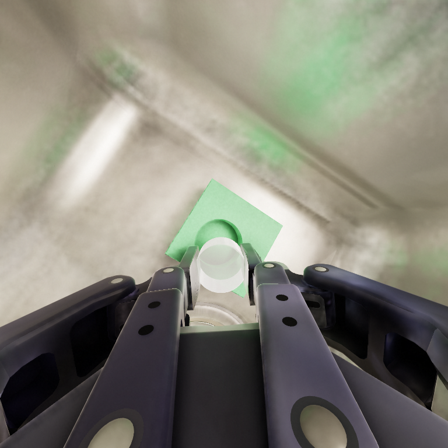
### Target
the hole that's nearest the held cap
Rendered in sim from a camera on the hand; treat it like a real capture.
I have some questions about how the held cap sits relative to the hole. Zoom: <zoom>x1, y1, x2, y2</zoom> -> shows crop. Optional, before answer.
<zoom>160, 190, 300, 330</zoom>
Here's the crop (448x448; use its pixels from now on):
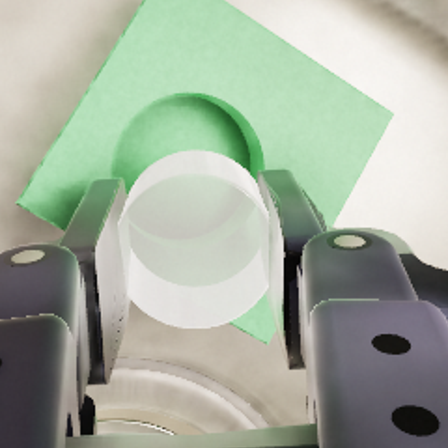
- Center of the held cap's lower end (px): (195, 219)
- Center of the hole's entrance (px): (189, 170)
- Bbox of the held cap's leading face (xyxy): [124, 150, 266, 286]
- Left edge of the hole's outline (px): (110, 171)
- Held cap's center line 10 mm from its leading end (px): (195, 237)
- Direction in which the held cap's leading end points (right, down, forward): [-0.01, -0.16, 0.99]
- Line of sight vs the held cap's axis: 20°

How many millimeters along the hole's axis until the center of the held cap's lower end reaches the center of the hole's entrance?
Hard to tell from nearly end-on: probably 3 to 17 mm. A look from the side would settle it.
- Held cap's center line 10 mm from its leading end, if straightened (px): (206, 228)
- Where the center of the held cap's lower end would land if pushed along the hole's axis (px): (191, 216)

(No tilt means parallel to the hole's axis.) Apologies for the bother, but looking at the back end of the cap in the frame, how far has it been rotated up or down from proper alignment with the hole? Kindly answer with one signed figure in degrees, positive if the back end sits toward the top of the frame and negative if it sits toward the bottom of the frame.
-11°

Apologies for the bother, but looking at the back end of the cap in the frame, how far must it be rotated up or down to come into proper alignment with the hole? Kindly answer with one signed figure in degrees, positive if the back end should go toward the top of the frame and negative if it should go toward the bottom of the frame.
+11°

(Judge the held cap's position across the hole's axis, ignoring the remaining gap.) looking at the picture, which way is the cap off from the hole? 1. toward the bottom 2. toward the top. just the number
1

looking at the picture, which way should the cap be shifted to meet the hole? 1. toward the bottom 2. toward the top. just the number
2
